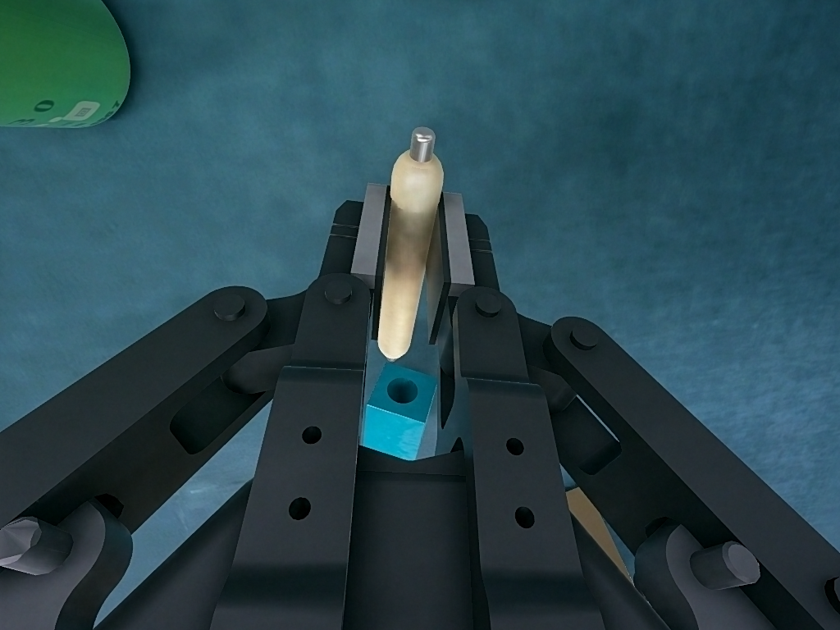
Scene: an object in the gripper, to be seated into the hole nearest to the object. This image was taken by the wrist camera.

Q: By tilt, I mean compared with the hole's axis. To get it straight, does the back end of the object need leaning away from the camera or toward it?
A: Away from the camera
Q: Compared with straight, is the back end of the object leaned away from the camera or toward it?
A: Toward the camera
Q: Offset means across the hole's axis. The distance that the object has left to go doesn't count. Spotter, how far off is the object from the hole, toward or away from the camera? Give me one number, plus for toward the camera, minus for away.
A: +2.9 mm
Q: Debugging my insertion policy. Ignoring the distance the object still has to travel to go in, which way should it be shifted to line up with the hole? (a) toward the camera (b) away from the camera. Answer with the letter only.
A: b
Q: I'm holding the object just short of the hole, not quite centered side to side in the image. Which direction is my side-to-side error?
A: Leftward.
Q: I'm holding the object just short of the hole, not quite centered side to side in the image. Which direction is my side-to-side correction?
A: Rightward.
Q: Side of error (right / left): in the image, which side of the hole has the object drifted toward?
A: Left
